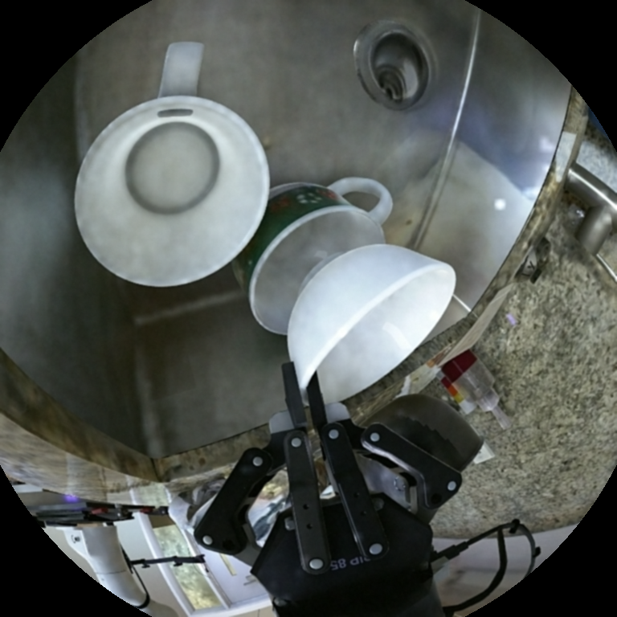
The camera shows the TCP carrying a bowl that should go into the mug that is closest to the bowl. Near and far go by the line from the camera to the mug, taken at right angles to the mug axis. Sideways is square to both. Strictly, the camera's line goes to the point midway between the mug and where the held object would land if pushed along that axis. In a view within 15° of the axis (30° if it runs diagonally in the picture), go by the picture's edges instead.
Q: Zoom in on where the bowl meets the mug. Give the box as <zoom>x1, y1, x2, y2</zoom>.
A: <zoom>220, 170, 440, 390</zoom>
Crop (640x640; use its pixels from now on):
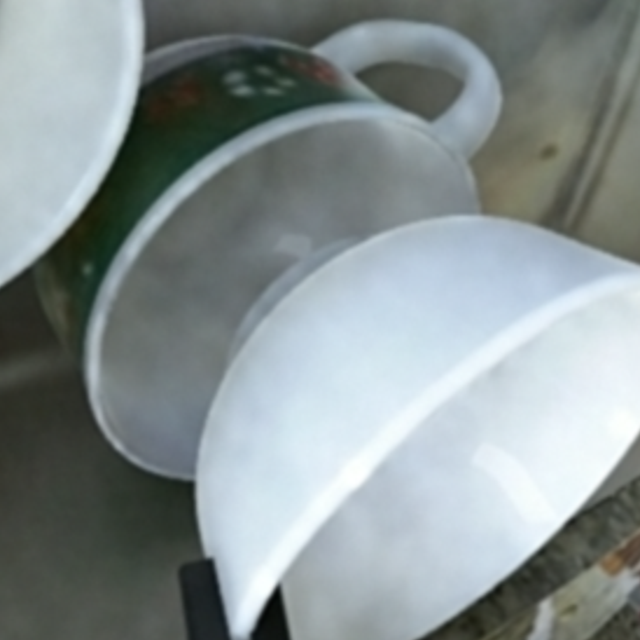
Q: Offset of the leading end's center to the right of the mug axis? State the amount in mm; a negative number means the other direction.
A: +1.6
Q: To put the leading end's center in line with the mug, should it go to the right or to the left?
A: Left
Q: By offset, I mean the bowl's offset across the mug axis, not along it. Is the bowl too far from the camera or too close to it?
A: Too far from the camera, by 6.0 mm.
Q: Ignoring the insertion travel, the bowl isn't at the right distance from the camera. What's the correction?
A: Bring it closer to the camera.
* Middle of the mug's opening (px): (309, 323)
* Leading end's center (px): (329, 336)
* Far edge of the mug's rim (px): (379, 402)
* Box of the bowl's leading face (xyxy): [223, 233, 422, 425]
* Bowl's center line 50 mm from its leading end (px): (449, 470)
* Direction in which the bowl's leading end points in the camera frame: [-0.49, -0.65, 0.58]
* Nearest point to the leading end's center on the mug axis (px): (315, 330)
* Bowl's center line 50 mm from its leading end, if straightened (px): (446, 473)
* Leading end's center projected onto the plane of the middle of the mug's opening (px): (322, 329)
